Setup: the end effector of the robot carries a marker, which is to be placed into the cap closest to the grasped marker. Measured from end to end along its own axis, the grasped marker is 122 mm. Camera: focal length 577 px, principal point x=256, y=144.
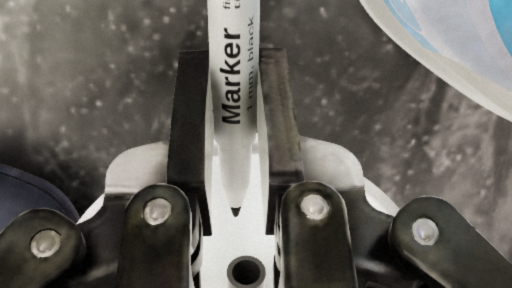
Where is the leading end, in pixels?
x=235, y=215

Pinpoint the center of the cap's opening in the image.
x=246, y=272

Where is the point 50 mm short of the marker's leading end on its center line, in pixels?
x=234, y=89

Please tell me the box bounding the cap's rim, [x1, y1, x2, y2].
[232, 259, 260, 284]

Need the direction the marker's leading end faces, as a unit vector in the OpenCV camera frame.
[-0.02, 0.68, 0.74]

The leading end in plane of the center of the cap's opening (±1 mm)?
no

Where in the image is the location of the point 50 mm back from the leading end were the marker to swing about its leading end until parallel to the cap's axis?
x=236, y=87

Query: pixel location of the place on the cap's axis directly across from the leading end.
x=247, y=221

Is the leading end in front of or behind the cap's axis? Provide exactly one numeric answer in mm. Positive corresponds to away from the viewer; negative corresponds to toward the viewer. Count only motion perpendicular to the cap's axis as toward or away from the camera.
+1.9

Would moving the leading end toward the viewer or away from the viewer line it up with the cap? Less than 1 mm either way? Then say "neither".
toward

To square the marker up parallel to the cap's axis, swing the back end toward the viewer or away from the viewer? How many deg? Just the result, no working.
away, 1°

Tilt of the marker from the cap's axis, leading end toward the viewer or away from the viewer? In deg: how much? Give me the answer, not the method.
away, 1°
